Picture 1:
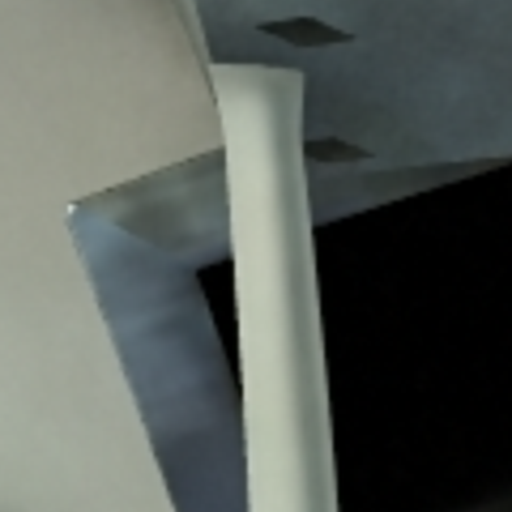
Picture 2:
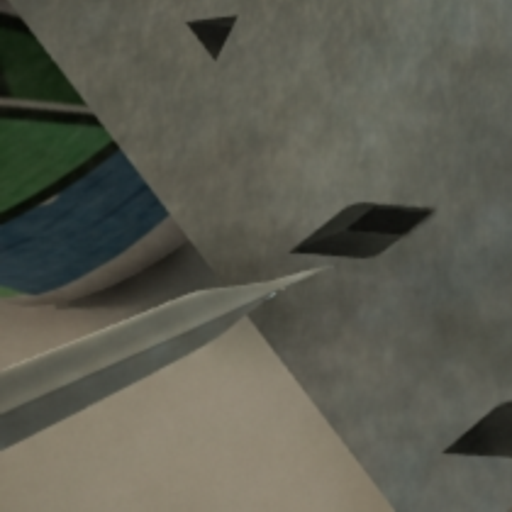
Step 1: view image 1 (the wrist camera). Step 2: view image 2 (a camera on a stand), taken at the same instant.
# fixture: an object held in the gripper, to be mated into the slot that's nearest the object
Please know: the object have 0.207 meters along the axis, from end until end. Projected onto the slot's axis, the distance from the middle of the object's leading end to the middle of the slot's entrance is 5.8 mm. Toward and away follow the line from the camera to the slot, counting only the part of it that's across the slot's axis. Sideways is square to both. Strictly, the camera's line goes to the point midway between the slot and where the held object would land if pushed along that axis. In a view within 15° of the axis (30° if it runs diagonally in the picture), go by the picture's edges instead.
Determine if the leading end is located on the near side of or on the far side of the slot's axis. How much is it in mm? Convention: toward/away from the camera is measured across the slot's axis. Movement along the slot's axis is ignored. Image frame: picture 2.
far side, 7 mm
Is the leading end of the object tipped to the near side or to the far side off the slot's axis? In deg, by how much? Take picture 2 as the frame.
near side, 1°
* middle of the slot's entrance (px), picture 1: [305, 32]
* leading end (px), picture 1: [256, 66]
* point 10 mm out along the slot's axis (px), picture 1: [313, 83]
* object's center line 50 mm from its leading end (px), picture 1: [284, 365]
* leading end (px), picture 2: [263, 287]
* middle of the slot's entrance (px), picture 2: [363, 230]
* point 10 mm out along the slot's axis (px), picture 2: [307, 253]
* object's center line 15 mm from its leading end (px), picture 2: [129, 347]
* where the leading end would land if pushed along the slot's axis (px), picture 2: [299, 271]
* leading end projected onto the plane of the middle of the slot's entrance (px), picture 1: [252, 37]
